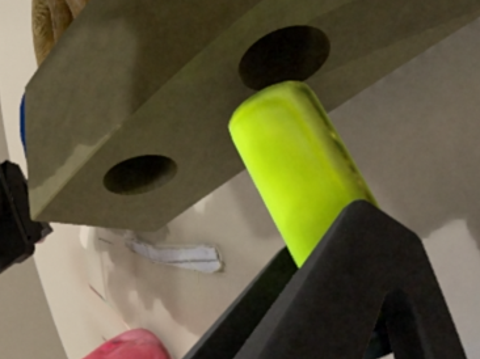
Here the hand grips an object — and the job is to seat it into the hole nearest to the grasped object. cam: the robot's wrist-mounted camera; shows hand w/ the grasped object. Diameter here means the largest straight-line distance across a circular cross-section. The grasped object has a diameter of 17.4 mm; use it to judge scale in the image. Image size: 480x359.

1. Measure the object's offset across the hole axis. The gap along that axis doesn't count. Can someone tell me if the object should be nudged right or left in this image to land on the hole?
It should be nudged right.

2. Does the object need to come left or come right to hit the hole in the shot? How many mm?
Right, 6 mm

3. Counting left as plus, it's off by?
6 mm

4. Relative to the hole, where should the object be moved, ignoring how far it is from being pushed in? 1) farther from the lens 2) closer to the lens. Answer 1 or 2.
2

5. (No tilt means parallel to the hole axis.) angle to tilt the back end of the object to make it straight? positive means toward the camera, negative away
+10°

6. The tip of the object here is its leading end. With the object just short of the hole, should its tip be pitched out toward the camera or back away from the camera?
Back away from the camera

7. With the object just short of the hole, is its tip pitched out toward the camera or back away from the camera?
Out toward the camera

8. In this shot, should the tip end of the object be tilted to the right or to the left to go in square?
It should be tilted to the right.

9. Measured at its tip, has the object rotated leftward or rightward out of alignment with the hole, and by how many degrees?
Leftward, 6°

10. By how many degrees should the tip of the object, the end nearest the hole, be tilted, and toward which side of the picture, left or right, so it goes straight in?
6° to the right
